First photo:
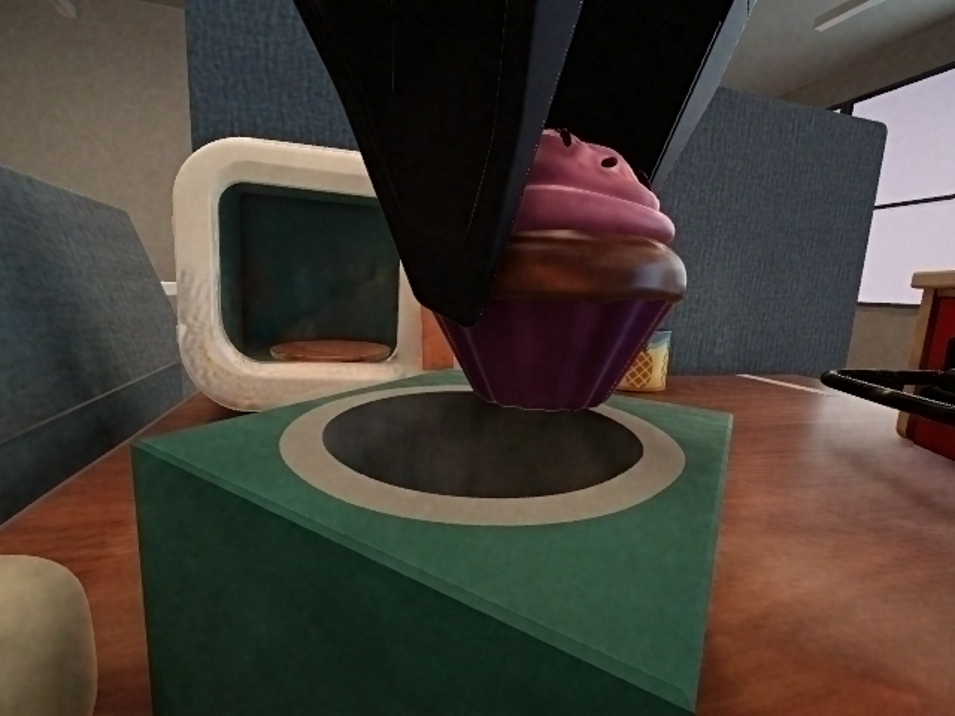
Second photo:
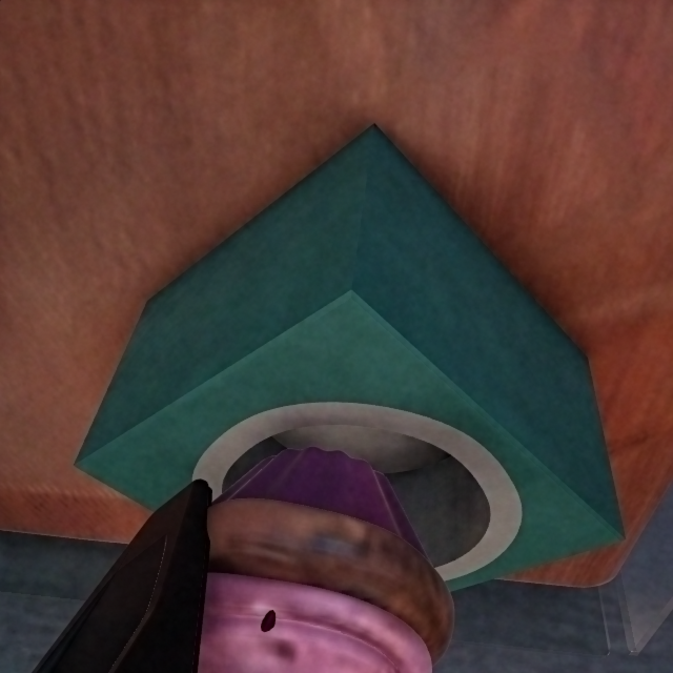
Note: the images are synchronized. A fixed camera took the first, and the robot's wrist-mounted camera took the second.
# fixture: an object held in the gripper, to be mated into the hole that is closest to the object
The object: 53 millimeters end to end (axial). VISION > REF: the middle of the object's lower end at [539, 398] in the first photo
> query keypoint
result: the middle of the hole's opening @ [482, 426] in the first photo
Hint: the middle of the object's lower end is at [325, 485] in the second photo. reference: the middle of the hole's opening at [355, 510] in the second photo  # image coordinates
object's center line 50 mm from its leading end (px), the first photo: [550, 148]
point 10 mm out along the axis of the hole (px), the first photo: [485, 375]
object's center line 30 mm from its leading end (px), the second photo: [295, 636]
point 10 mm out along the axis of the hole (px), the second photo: [350, 552]
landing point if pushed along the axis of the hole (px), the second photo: [327, 469]
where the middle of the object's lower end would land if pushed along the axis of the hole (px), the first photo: [538, 415]

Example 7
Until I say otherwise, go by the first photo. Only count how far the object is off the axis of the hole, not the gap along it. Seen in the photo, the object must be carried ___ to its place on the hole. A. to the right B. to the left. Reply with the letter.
B

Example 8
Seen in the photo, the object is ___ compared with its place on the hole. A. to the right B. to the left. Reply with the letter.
A

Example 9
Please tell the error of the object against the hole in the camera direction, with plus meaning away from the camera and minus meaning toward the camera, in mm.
+10.5 mm

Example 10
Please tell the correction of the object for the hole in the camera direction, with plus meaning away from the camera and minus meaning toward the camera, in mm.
-10.5 mm

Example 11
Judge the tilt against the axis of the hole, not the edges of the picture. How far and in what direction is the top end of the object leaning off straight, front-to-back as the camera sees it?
3° away from the camera

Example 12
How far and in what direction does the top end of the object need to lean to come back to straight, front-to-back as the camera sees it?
3° toward the camera

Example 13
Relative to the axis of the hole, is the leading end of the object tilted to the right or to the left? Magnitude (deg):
right, 1°

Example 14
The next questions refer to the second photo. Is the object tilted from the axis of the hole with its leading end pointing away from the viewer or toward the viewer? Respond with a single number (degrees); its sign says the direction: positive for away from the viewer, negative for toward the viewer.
0

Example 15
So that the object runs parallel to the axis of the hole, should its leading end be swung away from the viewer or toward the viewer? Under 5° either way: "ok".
ok
